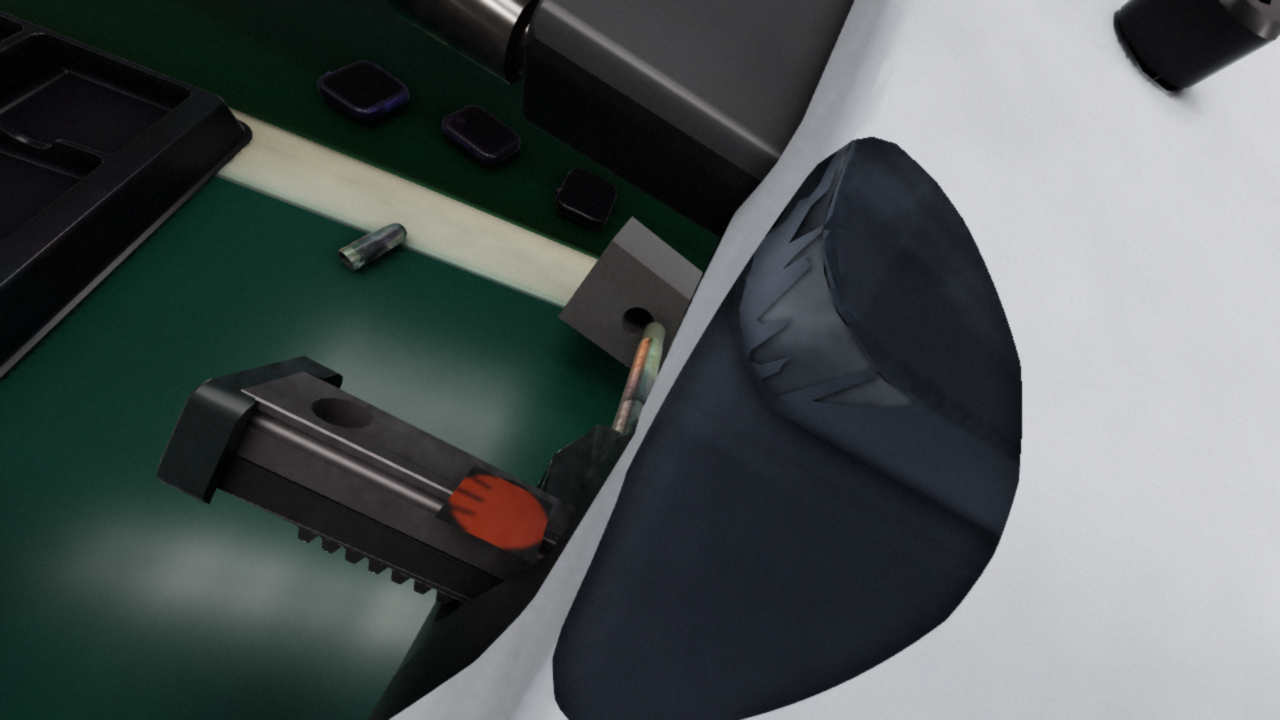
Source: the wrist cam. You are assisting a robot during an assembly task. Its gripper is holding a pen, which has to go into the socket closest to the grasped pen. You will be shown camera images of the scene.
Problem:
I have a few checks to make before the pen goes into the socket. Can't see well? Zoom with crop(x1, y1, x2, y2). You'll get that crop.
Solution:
crop(590, 260, 700, 370)
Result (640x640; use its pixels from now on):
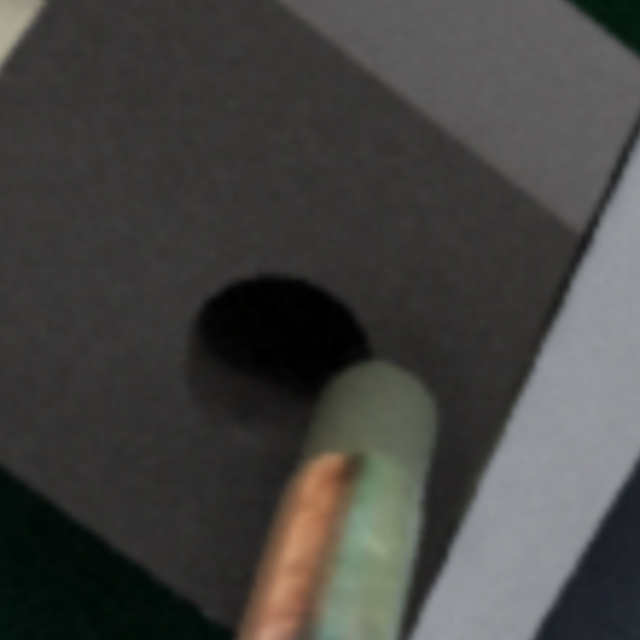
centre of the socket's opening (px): (277, 366)
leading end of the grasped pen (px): (378, 410)
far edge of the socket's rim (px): (251, 449)
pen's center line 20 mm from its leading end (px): (347, 528)
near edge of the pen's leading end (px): (396, 357)
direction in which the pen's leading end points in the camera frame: [0.14, -0.49, 0.86]
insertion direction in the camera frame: [0.14, -0.46, 0.88]
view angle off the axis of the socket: 25°
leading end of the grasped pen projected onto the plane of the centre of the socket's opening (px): (383, 392)
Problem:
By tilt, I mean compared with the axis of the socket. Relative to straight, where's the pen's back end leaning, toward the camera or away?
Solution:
It's leaning away from the camera.
